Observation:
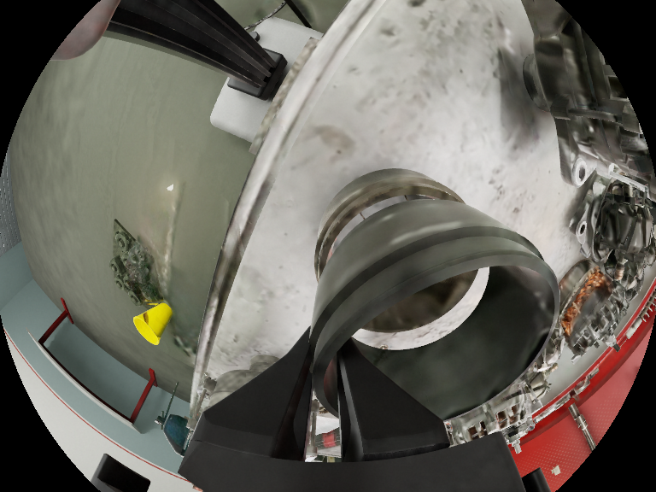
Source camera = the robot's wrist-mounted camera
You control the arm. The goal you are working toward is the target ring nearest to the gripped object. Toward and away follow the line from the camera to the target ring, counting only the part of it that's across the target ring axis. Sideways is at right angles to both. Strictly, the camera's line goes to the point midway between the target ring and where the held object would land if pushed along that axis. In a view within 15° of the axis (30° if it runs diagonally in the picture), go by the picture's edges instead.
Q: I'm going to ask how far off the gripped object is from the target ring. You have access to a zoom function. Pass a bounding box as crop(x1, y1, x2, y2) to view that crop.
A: crop(230, 130, 550, 450)
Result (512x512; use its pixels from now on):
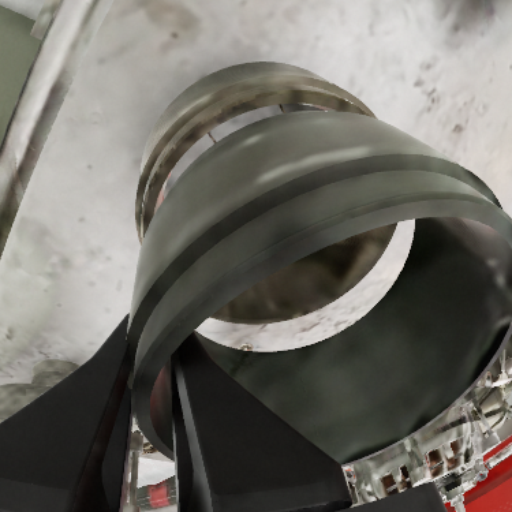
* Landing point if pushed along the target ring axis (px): (291, 243)
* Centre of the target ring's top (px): (283, 231)
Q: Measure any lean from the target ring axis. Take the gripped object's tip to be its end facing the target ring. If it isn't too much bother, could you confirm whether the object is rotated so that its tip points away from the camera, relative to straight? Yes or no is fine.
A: Yes
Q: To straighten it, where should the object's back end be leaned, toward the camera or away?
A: It should be leaned away from the camera.
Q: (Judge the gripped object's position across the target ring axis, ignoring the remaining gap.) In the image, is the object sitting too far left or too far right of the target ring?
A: Right
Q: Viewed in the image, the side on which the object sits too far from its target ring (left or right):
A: Right
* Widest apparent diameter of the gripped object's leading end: 288 px
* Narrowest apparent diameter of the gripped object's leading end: 231 px
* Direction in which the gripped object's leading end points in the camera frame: [0.04, -0.40, 0.91]
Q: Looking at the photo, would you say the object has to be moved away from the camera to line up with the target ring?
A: No
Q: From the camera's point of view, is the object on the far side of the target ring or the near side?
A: The far side
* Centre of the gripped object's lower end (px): (298, 259)
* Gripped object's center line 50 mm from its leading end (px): (341, 358)
